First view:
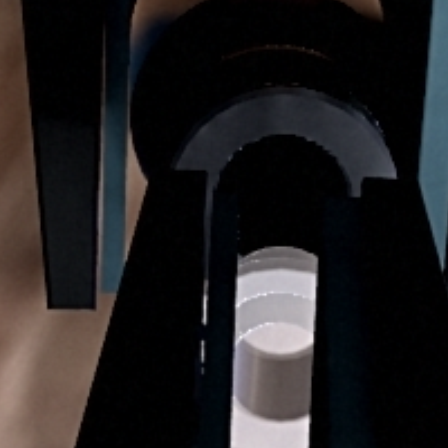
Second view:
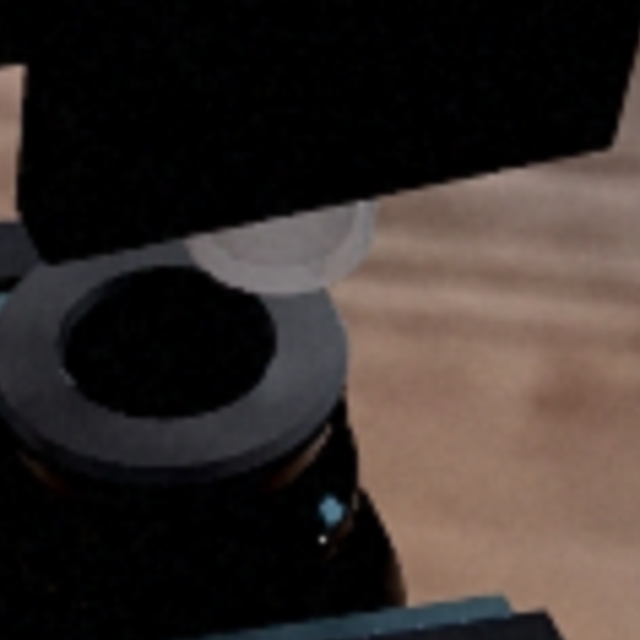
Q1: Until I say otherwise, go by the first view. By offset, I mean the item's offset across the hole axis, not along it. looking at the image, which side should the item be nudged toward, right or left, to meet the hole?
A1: right

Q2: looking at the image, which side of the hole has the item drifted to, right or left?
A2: left

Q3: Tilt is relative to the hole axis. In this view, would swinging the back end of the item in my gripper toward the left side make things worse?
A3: Yes

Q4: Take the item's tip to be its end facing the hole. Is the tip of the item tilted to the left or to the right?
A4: The tip is tilted to the right.

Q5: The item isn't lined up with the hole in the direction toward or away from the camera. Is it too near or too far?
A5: Too far

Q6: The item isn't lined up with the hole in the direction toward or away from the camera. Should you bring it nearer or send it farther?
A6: Nearer
